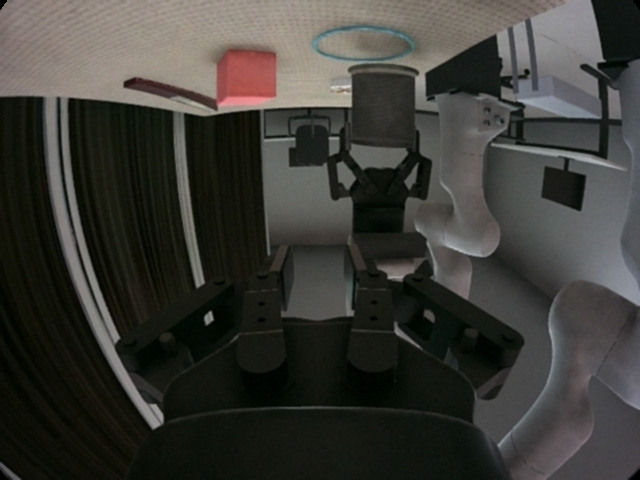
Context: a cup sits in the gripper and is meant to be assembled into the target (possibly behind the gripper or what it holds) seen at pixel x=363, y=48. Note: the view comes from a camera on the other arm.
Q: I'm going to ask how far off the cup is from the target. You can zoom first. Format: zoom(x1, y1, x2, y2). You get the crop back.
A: zoom(250, 0, 480, 230)
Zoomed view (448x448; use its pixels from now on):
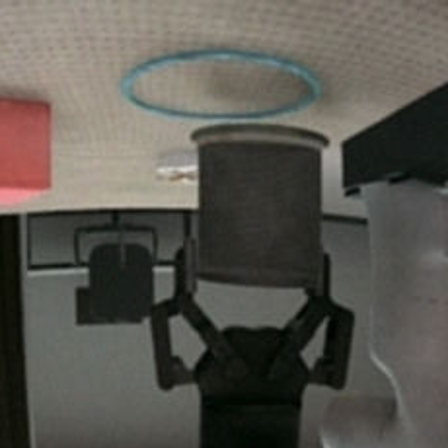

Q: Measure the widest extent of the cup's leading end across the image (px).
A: 139

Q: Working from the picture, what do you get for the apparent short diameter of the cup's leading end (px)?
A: 22

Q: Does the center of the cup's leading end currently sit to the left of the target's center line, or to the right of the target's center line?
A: Right

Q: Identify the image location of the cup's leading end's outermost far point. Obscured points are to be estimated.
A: (258, 144)

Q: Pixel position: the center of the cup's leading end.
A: (259, 135)

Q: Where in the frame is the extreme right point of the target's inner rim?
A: (313, 96)

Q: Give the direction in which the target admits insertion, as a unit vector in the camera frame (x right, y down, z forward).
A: [-0.01, -0.94, -0.34]

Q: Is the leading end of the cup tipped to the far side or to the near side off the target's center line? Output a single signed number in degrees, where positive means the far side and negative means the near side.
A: -6.8

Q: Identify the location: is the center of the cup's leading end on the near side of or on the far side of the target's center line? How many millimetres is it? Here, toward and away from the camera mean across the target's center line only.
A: Unclear from this view: somewhere between 7.0 mm to the near side and 9.0 mm to the far side. I'd look again from closer, or from another side.

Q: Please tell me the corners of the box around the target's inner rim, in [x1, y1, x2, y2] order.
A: [127, 59, 314, 119]

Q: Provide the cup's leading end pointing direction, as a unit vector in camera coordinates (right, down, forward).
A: [-0.01, -0.89, -0.45]

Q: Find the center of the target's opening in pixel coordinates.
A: (220, 93)

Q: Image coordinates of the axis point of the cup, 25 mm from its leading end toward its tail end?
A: (259, 171)

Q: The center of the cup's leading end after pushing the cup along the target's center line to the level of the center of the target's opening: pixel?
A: (258, 91)
